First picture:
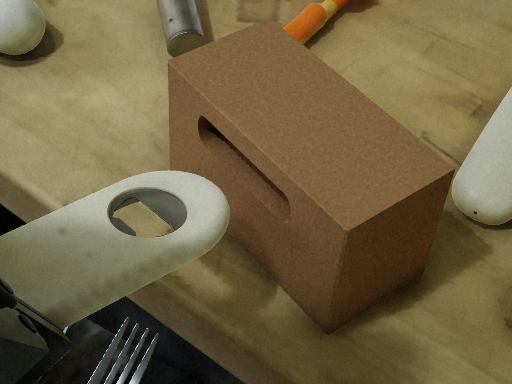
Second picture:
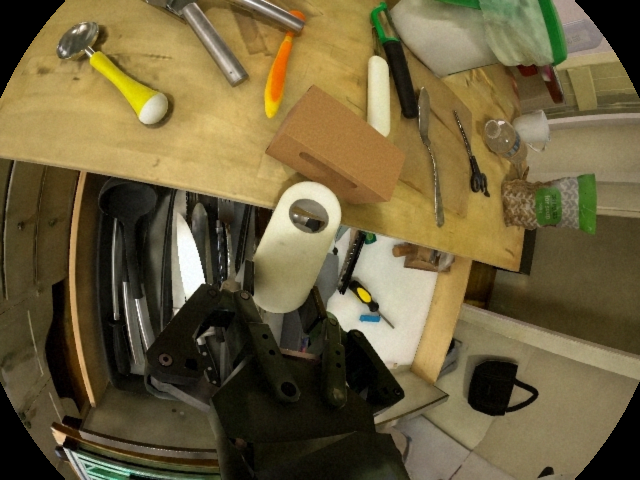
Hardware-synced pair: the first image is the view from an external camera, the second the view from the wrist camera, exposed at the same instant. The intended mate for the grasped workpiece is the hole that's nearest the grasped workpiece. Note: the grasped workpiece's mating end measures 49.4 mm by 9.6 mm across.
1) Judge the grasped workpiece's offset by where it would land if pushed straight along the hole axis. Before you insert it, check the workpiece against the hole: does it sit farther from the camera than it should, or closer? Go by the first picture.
Farther
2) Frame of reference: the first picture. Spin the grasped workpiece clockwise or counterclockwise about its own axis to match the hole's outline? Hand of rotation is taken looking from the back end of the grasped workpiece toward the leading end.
clockwise
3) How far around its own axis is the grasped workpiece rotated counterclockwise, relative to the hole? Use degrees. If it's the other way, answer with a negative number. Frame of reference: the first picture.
14.1
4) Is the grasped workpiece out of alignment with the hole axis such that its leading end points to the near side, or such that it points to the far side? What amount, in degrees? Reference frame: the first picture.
far side, 0.2°
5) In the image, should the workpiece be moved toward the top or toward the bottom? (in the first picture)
Top
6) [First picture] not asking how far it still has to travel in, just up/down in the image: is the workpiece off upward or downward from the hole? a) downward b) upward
a
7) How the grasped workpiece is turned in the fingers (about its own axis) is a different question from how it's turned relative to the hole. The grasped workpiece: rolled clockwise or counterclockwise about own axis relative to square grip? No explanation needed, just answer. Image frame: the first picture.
counterclockwise
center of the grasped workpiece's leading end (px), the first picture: (216, 188)
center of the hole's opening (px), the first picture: (242, 168)
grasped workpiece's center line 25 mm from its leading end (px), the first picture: (155, 219)
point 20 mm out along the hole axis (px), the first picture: (195, 192)
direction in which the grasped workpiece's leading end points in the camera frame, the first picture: [0.79, -0.41, 0.45]
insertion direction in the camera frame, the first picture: [0.79, -0.42, 0.45]
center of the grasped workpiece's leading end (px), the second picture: (322, 185)
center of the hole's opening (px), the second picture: (328, 171)
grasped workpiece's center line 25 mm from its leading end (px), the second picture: (309, 213)
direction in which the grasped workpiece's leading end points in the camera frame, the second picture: [0.40, -0.91, 0.11]
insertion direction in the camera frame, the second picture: [0.40, -0.91, 0.10]
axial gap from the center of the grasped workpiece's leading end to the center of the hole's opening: 12 mm
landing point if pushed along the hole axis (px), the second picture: (328, 172)
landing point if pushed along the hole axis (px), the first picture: (243, 174)
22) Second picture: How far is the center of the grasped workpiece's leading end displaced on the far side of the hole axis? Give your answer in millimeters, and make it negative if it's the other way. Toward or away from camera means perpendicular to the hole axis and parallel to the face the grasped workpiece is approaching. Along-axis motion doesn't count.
3
